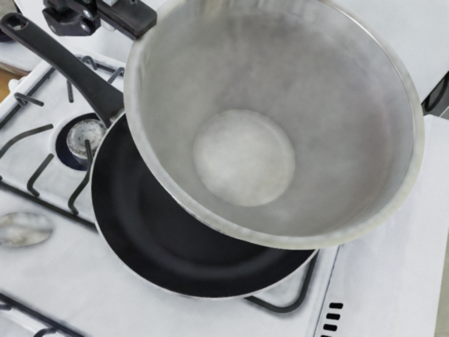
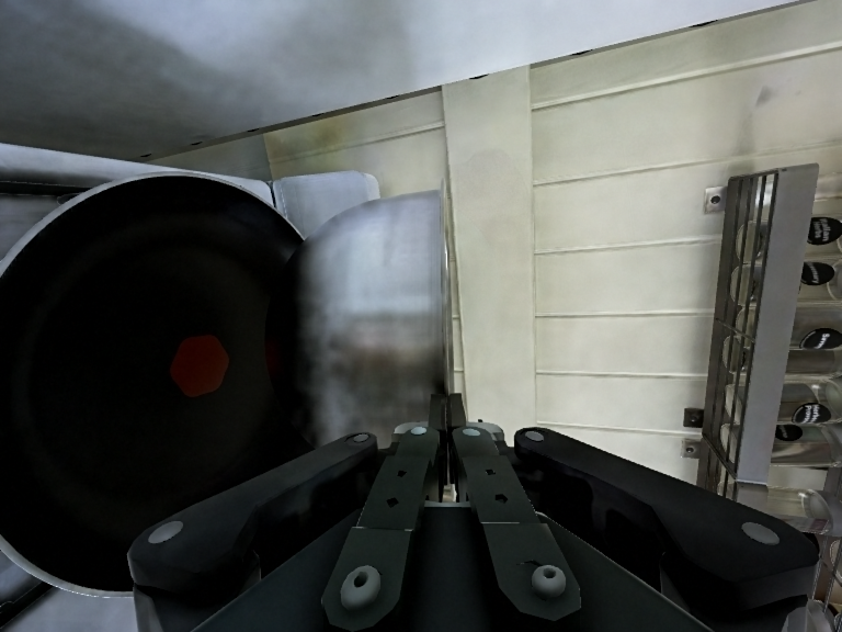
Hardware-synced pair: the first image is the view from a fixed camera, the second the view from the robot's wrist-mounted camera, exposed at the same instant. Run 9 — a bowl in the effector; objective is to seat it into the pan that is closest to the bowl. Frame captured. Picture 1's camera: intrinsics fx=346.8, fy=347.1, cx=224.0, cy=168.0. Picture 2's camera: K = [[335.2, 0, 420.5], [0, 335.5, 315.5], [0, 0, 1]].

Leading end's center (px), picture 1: (245, 155)

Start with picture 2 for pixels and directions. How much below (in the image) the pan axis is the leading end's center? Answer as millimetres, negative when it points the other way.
-20.4

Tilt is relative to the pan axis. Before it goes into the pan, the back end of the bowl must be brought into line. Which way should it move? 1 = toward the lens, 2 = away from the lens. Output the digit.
1

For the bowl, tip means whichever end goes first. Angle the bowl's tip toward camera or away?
away

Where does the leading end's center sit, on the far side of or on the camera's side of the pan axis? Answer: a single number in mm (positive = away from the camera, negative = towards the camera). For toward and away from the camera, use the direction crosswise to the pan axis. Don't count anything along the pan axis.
21.7
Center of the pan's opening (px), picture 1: (215, 170)
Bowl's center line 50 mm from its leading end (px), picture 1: (258, 133)
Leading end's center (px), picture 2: (302, 338)
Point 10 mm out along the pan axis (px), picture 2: (255, 365)
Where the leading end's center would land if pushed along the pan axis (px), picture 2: (267, 338)
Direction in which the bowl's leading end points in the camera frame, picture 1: [-0.18, 0.35, 0.92]
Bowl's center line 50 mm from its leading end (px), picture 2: (365, 336)
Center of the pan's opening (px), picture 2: (244, 365)
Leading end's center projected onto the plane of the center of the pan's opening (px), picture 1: (242, 171)
